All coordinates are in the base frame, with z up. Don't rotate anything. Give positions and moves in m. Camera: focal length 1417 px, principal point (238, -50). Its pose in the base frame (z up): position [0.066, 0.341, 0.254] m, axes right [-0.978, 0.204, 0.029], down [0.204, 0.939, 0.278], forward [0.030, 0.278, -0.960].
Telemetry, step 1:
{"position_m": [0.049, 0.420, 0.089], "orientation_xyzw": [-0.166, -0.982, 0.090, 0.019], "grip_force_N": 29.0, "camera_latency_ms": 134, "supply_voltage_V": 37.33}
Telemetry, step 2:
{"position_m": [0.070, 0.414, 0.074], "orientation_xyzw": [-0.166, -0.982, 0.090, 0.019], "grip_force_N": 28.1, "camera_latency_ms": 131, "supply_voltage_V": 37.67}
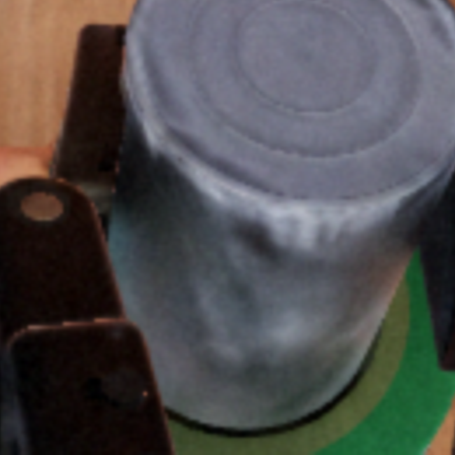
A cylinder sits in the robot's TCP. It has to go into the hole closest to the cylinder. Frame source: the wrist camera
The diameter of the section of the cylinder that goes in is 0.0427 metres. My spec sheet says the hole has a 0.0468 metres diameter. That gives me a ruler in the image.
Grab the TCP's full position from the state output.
[0.070, 0.414, 0.074]
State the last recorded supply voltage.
37.67 V
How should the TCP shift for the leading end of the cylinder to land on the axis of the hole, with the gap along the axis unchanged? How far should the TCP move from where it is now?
[-0.001, -0.001, -0.002]
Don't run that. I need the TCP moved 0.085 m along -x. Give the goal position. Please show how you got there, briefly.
Now at [0.070, 0.414, 0.074]
Move by [-0.085, 0.000, 0.000]
x: 0.070 - 0.085 = -0.015
y: 0.414 + 0.000 = 0.414
z: 0.074 + 0.000 = 0.074
Final answer: [-0.015, 0.414, 0.074]
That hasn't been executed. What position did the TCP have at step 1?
[0.049, 0.420, 0.089]
